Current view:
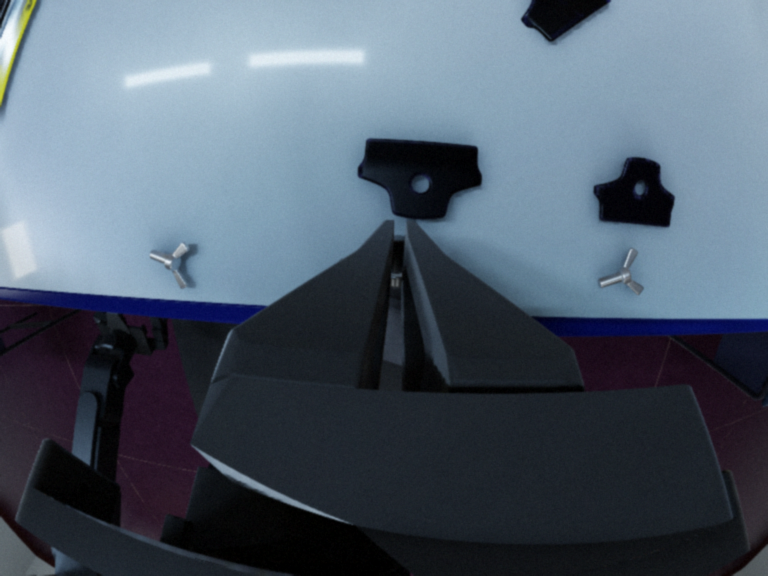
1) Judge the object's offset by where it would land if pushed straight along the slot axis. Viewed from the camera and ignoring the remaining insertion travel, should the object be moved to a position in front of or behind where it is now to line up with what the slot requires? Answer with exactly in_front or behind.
behind
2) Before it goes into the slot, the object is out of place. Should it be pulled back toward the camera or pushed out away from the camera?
Pushed out
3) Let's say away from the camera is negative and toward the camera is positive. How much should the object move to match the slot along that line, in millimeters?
-4 mm
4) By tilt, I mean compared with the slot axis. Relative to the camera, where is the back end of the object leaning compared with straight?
Away from the camera
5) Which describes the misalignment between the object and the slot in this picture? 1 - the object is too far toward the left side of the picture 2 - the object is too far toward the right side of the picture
1
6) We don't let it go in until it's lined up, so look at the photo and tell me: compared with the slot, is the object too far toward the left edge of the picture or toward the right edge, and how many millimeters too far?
Toward the left edge, 6 mm
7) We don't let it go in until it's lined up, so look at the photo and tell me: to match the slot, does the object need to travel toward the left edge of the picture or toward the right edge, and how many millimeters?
Toward the right edge, 6 mm
